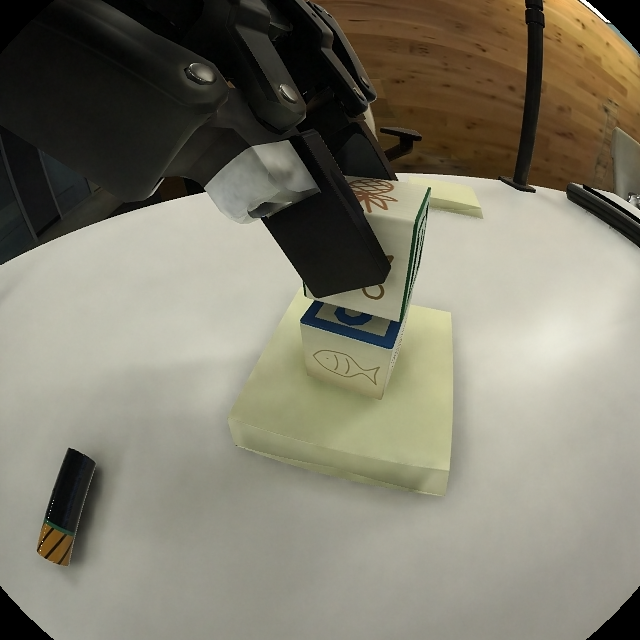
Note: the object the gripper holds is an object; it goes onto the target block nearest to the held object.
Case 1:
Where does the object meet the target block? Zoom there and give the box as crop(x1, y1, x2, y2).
crop(250, 140, 520, 410)
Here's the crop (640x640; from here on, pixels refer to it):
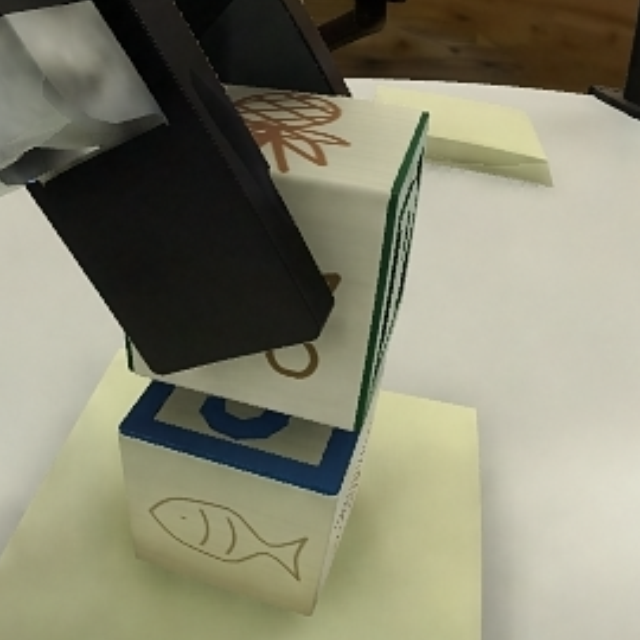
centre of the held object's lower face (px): (276, 335)
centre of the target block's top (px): (262, 387)
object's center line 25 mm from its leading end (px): (284, 159)
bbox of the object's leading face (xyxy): [128, 263, 402, 436]
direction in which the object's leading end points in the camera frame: [0.06, 0.72, 0.69]
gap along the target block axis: 6.4 mm
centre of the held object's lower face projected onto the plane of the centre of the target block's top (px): (274, 372)
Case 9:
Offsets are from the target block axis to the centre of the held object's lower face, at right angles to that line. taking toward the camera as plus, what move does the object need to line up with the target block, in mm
+3.4 mm
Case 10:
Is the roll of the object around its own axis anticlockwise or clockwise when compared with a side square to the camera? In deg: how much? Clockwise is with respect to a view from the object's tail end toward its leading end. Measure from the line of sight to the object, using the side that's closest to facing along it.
clockwise, 16 degrees
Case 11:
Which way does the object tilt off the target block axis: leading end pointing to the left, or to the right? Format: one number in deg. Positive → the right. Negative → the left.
0
